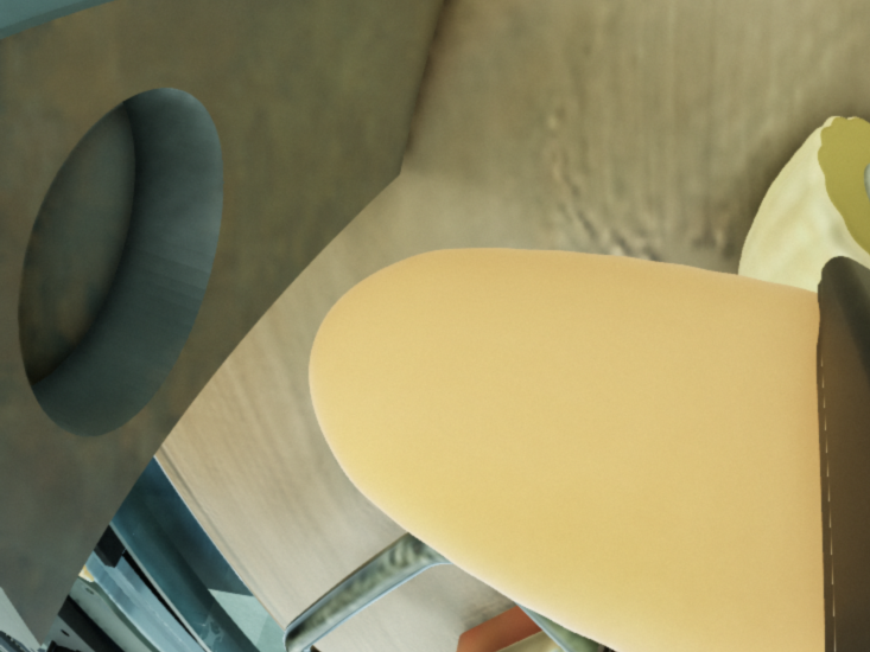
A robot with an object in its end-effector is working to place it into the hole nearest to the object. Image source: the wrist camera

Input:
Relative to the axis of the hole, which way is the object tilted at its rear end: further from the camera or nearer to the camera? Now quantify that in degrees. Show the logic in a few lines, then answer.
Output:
If it were straight, the object would be seen about 71° from end-on
It's seen about 77° from end-on
Its rear end leans 77 - 71 = 6° further from the camera, so its leading end points nearer to the camera
Answer: 6° further
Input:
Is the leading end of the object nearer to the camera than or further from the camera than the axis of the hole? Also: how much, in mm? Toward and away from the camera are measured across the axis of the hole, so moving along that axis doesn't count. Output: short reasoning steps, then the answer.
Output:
Leading end at [317, 340], hole at [134, 264]
Gap along the axis ≈ 18.7 mm
Pushed straight in, it lands at [134, 277]
Its miss has a component of 3.8 px further from the camera
Scale that way ≈ 6.25 px/mm
Offset = 3.8 / 6.25 = 0.6 mm
Answer: 0.6 mm further
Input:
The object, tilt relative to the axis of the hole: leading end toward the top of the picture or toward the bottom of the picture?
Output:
up
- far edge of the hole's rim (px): [205, 290]
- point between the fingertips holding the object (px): [778, 444]
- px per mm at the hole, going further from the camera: 6.3
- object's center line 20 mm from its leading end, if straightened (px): [560, 416]
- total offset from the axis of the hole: 1.1 mm
